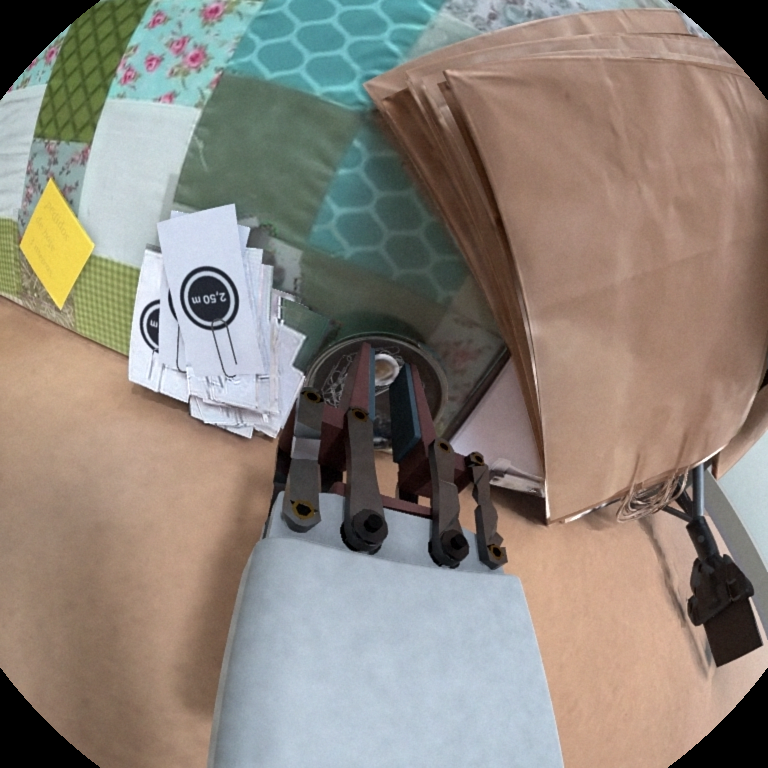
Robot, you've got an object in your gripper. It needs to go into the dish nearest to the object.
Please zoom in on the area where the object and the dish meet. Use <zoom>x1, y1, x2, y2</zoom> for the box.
<zoom>210, 200, 530, 520</zoom>
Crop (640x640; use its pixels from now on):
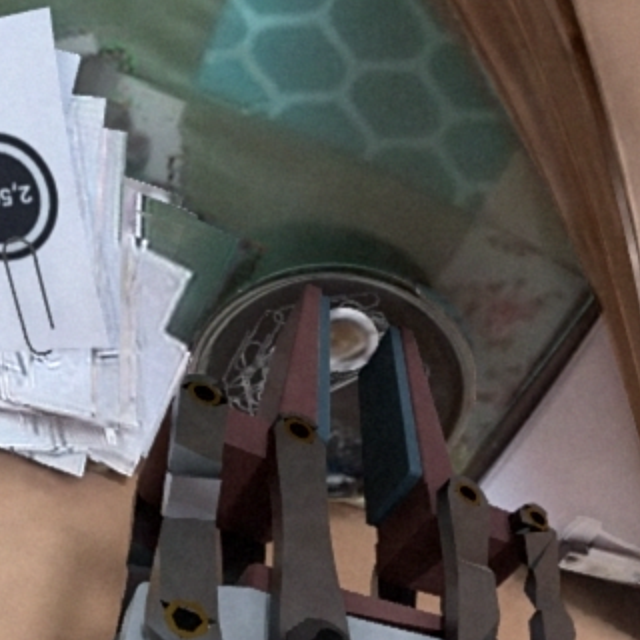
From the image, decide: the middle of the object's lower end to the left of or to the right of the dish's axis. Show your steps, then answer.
Leading end at (342, 338), dish at (332, 401)
Gap along the axis ≈ 3.2 mm
Pushed straight in, it lands at (342, 332)
Its miss has a component of 11.4 px to the right
Scale that way ≈ 3.34 px/mm
Offset = 11.4 / 3.34 = 3.4 mm
Answer: right
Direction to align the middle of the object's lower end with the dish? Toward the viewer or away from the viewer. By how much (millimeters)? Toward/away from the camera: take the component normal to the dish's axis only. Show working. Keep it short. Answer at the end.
Leading end at (342, 338), dish at (332, 401)
Gap along the axis ≈ 3.2 mm
Pushed straight in, it lands at (342, 332)
Its miss has a component of 68.3 px toward the viewer
Scale that way ≈ 2.73 px/mm
Offset = 68.3 / 2.73 = 25.0 mm
Answer: away, 25.0 mm
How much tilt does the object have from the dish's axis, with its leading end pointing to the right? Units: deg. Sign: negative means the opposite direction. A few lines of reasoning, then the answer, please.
Leading end at (342, 338)
10 mm back along its center line: (343, 358)
If it were straight, that would be at (343, 358)
The difference has a component of 0.2 px to the left
At about 3.68 px/mm, that's 0.2 / 3.68 = 0.1 mm
Its rear end leans asin(0.1 / 10) = 1° that way, so its leading end points to the right
Answer: 1
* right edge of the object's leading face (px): (377, 338)
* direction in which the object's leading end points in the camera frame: [-0.02, -0.56, 0.83]
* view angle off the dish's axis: 38°
